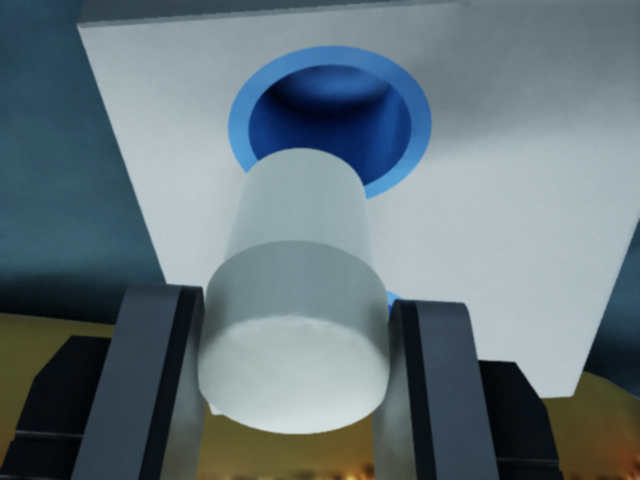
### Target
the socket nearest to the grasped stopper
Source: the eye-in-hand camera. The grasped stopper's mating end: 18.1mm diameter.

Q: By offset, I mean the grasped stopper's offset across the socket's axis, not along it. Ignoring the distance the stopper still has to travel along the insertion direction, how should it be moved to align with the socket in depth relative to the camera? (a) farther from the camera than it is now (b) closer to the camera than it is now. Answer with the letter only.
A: b

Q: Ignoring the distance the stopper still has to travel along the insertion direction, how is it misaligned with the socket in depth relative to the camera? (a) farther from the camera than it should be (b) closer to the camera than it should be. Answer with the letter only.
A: a

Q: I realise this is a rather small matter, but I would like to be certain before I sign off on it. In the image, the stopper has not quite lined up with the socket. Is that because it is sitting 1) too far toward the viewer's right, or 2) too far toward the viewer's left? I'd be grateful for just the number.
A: 2

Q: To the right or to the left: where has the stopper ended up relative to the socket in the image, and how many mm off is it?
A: To the left, 3.9 mm

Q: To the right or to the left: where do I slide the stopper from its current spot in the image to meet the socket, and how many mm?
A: To the right, 3.9 mm

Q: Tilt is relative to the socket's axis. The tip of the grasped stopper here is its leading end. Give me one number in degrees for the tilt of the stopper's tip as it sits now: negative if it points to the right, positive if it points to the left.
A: -2°

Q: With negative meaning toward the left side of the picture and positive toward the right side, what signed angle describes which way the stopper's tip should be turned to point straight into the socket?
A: -2°

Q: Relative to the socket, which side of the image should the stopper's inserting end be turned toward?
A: Left

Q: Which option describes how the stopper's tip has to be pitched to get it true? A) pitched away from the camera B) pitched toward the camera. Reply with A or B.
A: B
